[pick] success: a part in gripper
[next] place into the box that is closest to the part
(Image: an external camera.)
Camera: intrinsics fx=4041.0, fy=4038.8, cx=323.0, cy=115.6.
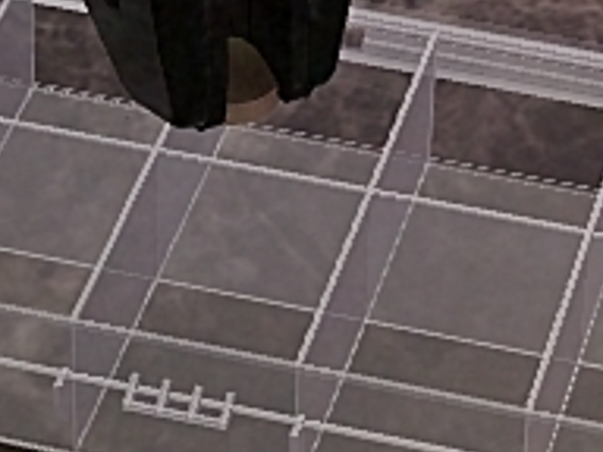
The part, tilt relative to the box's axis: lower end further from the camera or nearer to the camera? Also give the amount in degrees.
0.7 degrees nearer

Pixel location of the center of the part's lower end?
(225, 102)

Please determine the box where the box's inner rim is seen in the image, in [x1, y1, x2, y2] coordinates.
[76, 151, 366, 363]

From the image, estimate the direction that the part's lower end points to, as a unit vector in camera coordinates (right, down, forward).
[-0.02, 0.79, 0.61]

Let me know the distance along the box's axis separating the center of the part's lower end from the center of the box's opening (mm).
21

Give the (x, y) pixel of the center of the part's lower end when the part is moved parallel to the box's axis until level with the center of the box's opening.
(223, 255)

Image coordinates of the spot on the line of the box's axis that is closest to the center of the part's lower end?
(227, 101)
